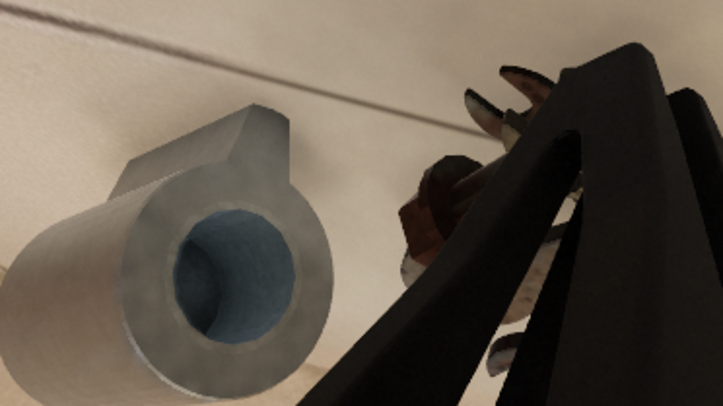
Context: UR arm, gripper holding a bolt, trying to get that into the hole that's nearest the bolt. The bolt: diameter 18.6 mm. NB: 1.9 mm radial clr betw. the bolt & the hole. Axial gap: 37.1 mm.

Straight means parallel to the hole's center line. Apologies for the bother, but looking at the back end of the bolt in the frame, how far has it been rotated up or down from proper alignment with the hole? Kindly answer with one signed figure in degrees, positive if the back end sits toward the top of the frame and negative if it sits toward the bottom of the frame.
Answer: +12°
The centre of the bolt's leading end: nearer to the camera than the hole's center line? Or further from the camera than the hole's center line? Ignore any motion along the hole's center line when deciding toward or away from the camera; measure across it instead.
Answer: Further
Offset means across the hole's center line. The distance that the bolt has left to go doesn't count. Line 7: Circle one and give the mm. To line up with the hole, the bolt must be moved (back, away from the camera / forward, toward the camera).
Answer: Forward, toward the camera, 12 mm
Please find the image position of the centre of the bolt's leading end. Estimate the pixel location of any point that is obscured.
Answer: (435, 233)
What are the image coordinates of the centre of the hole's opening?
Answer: (237, 275)
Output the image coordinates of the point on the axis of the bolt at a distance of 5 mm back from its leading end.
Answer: (456, 221)
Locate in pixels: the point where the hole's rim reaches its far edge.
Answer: (293, 260)
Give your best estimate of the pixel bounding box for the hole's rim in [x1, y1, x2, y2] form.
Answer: [172, 208, 295, 345]
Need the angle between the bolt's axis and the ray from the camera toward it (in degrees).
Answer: 49 degrees
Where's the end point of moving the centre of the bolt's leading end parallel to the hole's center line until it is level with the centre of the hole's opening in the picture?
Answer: (297, 268)
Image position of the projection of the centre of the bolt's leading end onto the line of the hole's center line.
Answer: (374, 239)
